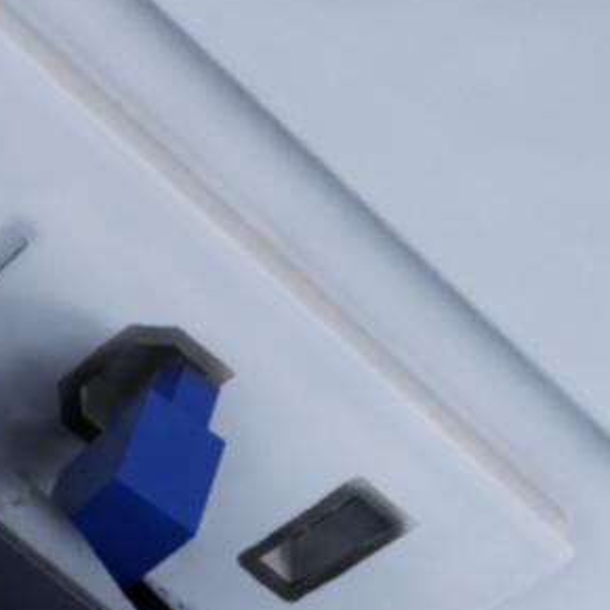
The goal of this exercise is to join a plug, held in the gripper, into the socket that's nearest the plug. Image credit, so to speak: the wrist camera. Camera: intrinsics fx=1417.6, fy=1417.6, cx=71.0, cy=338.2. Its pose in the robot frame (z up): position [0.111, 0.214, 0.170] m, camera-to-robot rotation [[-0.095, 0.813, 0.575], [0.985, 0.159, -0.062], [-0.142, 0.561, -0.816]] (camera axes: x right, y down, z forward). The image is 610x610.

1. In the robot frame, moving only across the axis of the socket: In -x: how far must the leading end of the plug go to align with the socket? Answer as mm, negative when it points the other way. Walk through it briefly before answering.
Move right ≈ -3.8 mm, along [0.00, 1.00, 0.00]
Move away from the camera ≈ 0.2 mm, along [1.00, 0.00, 0.00]
x: -3.8 × 0.0 + 0.2 × 1.0 = 0.2 mm
So: -0.2

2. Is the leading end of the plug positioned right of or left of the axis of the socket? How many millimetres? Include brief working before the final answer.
Leading end at (160, 405), socket at (134, 388)
Gap along the axis ≈ 2.9 mm
Pushed straight in, it lands at (162, 392)
Its miss has a component of 28.3 px right
Scale that way ≈ 7.38 px/mm
Offset = 28.3 / 7.38 = 3.8 mm
So: Right, 3.8 mm

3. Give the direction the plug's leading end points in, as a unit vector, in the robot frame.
[-0.10, 0.14, -0.99]

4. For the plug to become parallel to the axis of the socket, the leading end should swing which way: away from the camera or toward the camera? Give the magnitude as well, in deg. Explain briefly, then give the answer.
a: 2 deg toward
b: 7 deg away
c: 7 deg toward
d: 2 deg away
If it were straight, the plug would be seen about 37° from end-on
It's seen about 44° from end-on
Its rear end leans 44 - 37 = 7° away from the camera, so its leading end points toward the camera
So: b

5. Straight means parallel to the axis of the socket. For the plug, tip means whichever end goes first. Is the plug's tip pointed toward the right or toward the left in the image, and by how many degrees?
Toward the right, 8°

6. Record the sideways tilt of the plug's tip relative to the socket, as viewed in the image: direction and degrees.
Right, 8°

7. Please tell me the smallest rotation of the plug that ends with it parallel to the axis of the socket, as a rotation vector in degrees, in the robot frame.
[-8, -6, 0]

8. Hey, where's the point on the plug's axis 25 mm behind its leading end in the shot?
(111, 538)

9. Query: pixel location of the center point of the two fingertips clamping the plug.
(73, 554)

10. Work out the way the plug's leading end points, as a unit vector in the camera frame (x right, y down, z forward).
[0.28, -0.61, 0.74]

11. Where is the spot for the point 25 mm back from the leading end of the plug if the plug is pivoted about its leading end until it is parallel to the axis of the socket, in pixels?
(141, 530)
